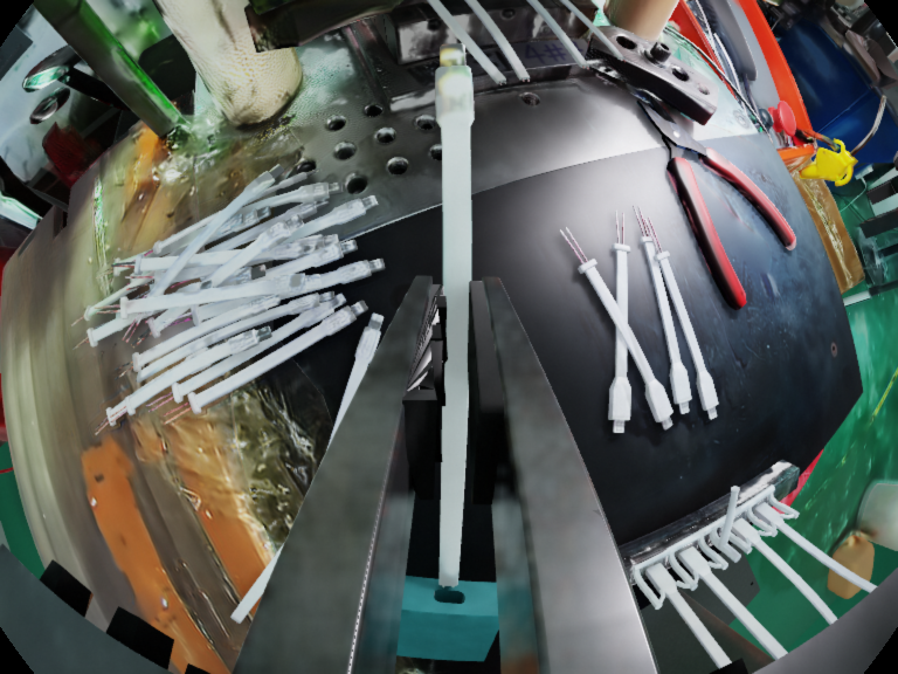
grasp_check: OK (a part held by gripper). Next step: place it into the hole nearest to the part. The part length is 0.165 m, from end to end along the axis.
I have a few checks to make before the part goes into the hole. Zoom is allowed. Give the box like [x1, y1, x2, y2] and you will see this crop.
[390, 500, 510, 620]
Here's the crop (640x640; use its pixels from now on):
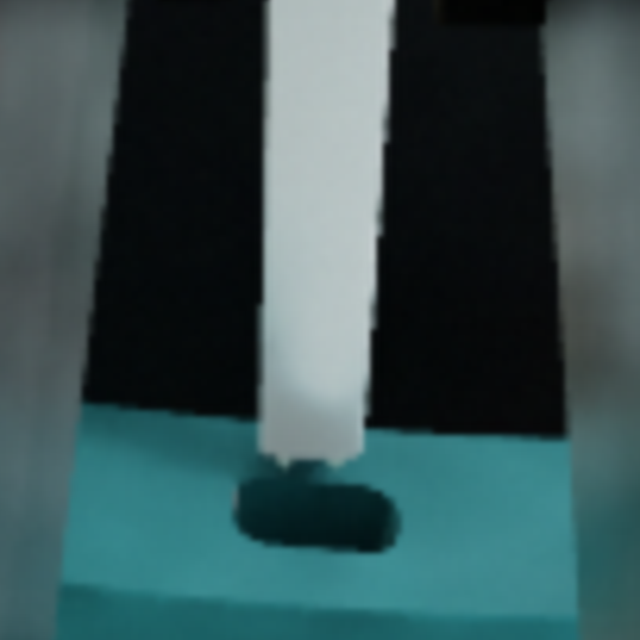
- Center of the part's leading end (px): [310, 464]
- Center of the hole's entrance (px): [316, 515]
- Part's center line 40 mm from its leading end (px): [311, 29]
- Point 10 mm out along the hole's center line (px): [336, 428]
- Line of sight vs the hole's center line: 36°
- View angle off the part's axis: 38°
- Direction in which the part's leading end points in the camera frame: [0.00, 0.97, 0.23]
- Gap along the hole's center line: 0.7 mm
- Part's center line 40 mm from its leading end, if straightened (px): [398, 39]
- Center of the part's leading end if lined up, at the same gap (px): [317, 509]
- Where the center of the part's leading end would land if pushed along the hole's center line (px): [308, 470]
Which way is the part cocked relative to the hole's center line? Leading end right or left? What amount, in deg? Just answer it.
Right, 7°
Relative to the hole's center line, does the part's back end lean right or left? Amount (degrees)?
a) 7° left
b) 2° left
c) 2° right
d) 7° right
a
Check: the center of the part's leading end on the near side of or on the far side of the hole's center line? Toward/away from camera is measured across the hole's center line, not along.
Far side
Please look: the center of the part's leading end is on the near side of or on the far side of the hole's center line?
Far side
